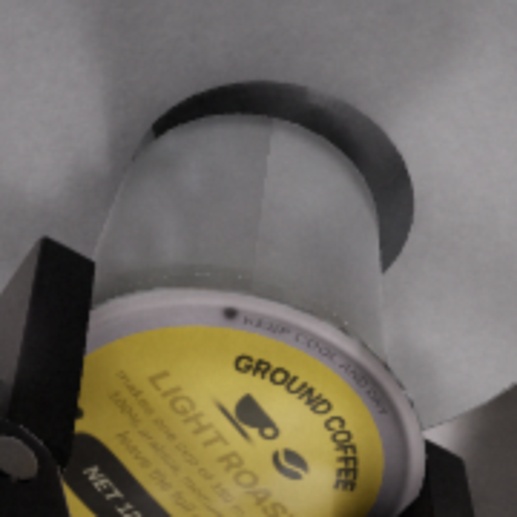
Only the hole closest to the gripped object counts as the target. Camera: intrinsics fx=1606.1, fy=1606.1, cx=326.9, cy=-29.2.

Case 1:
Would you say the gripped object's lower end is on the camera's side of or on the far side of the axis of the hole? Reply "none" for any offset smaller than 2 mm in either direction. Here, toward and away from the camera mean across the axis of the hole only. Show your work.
Leading end at x=247, y=217, hole at x=269, y=201
Gap along the axis ≈ 0.6 mm
Pushed straight in, it lands at x=247, y=215
Its miss has a component of 16.8 px away from the camera
Scale that way ≈ 5.59 px/mm
Offset = 16.8 / 5.59 = 3.0 mm
Final answer: Far side

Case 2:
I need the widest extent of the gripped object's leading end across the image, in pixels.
262 px

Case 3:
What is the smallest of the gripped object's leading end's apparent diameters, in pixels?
206 px

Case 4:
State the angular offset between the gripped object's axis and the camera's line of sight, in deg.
39 degrees

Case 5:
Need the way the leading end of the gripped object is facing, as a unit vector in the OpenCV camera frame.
[0.05, -0.50, 0.87]

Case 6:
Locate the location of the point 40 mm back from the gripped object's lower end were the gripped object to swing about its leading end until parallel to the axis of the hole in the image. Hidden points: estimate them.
x=212, y=426

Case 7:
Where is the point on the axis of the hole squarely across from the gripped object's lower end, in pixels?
x=269, y=204

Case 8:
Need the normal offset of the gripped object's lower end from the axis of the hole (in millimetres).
4.1 mm
